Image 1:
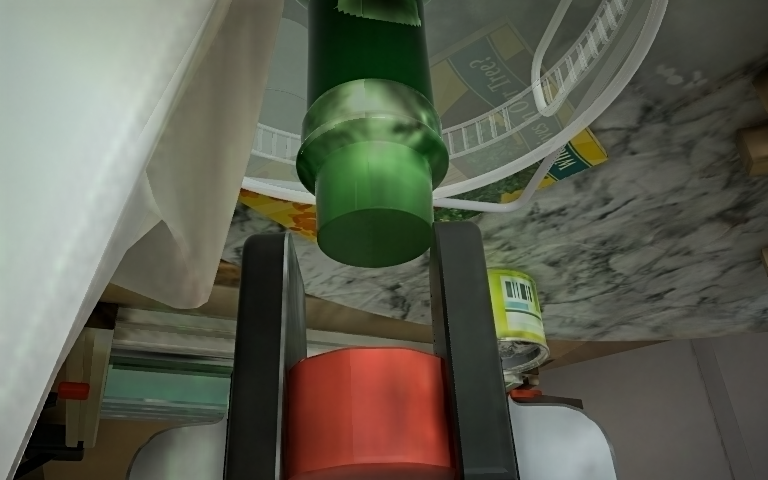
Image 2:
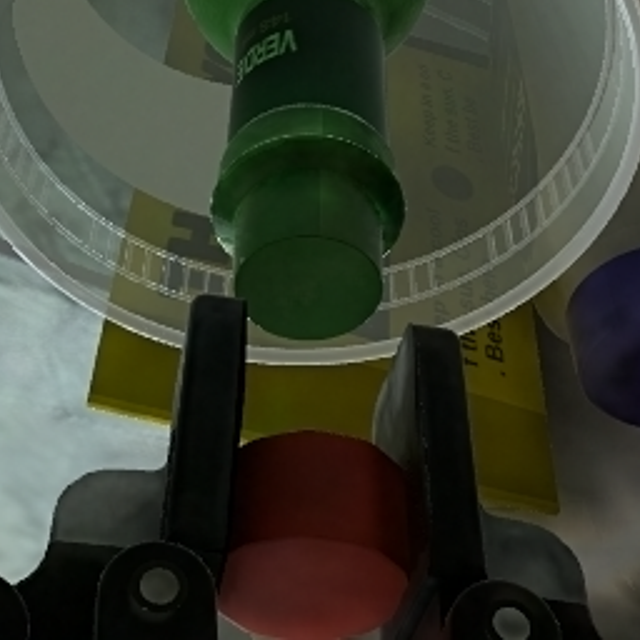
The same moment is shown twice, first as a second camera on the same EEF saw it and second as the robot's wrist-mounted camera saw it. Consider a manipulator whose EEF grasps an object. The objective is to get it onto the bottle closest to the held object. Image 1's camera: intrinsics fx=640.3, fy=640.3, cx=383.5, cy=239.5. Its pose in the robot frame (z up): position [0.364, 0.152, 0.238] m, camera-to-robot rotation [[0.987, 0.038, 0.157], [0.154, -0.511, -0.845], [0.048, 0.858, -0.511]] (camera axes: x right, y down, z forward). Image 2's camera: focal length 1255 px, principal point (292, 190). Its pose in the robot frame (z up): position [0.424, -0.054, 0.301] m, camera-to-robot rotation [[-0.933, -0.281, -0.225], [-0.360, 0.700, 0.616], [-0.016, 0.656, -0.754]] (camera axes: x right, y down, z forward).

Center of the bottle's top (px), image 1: (376, 240)
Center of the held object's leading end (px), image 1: (369, 375)
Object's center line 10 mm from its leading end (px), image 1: (371, 448)
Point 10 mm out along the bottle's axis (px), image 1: (378, 292)
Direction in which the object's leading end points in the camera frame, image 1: [-0.04, -0.86, 0.51]
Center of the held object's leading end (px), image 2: (309, 487)
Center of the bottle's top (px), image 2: (307, 290)
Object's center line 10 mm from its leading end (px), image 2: (309, 559)
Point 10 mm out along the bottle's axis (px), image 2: (307, 346)
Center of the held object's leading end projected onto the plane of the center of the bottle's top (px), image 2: (310, 328)
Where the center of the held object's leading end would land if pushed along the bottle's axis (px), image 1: (363, 218)
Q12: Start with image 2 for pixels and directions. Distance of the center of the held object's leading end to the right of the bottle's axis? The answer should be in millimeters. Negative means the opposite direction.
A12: +0.4
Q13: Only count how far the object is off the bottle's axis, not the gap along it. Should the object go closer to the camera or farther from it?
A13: Closer
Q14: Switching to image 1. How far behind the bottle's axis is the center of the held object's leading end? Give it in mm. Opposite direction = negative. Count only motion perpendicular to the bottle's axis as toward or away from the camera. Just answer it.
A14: -7.2
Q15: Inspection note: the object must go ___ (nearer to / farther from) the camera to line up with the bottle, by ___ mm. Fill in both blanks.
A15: Farther from, 7.2 mm
